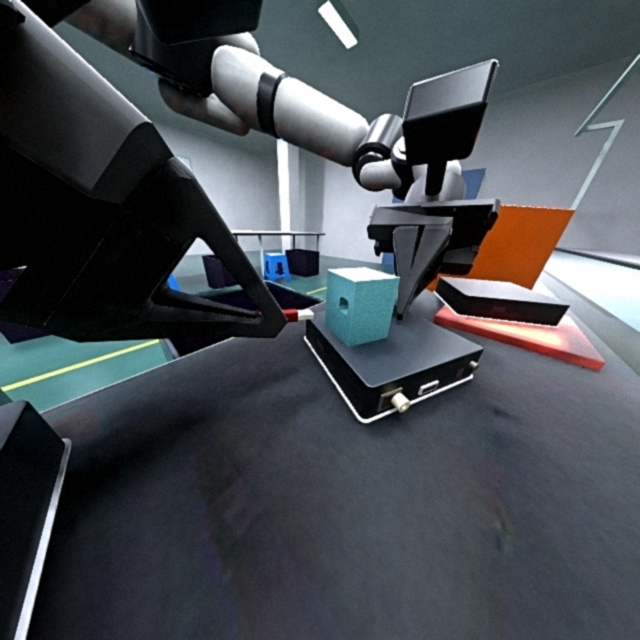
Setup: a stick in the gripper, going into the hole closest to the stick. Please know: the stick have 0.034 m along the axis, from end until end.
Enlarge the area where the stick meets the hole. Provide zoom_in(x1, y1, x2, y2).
zoom_in(270, 250, 370, 350)
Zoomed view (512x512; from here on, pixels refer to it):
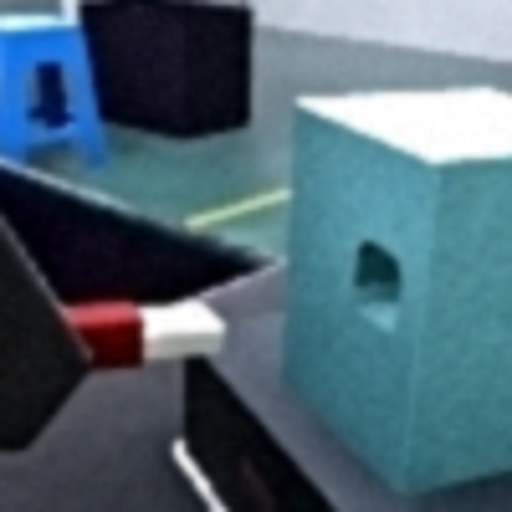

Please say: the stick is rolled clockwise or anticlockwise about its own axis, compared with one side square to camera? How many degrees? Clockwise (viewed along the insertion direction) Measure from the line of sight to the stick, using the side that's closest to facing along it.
Unclear from this view: somewhere between 32° clockwise and 7° anticlockwise. I'd look again from closer, or from another side.

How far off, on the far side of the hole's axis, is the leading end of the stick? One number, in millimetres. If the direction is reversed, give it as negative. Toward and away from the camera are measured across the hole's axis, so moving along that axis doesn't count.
3.0

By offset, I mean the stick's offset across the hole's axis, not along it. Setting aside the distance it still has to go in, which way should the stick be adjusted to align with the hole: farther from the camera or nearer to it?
Nearer

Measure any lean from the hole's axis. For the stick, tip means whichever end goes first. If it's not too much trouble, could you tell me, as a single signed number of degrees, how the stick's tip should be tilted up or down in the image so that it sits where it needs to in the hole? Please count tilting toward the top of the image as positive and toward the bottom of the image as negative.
+4°

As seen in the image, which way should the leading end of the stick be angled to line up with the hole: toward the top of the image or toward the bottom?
top

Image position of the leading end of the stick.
[211, 328]

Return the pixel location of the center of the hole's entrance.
[377, 285]

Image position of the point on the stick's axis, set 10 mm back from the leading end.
[138, 334]

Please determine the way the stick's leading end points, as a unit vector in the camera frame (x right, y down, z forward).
[0.90, -0.09, 0.43]

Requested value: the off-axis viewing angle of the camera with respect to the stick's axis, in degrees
67

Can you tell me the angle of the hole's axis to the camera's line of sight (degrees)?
60

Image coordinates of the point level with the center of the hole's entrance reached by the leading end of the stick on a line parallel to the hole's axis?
[368, 305]

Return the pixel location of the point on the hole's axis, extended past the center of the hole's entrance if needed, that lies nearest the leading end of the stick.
[217, 307]
